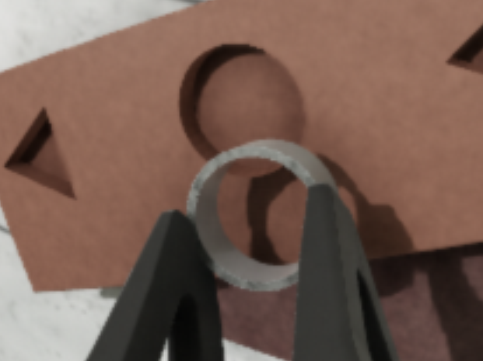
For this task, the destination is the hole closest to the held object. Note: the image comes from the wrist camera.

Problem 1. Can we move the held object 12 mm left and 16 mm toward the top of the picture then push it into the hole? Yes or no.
No. Swing the held object's back end 3 degrees left and 10 degrees toward the bottom of the picture, pivoting on its leading end. Then make that move, and guide it straight in.
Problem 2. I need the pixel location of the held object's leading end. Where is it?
[273, 207]
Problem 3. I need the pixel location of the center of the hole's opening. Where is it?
[239, 111]
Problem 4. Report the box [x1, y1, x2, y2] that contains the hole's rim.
[178, 43, 304, 177]
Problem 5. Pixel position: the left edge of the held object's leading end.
[209, 198]
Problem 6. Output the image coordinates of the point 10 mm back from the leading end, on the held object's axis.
[256, 219]
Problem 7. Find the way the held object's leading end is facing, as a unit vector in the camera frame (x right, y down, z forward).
[0.31, -0.06, 0.95]
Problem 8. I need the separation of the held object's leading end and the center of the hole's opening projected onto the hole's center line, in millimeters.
11 mm
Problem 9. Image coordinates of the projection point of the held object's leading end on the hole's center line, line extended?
[215, 125]
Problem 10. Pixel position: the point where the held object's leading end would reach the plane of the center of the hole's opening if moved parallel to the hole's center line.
[293, 188]
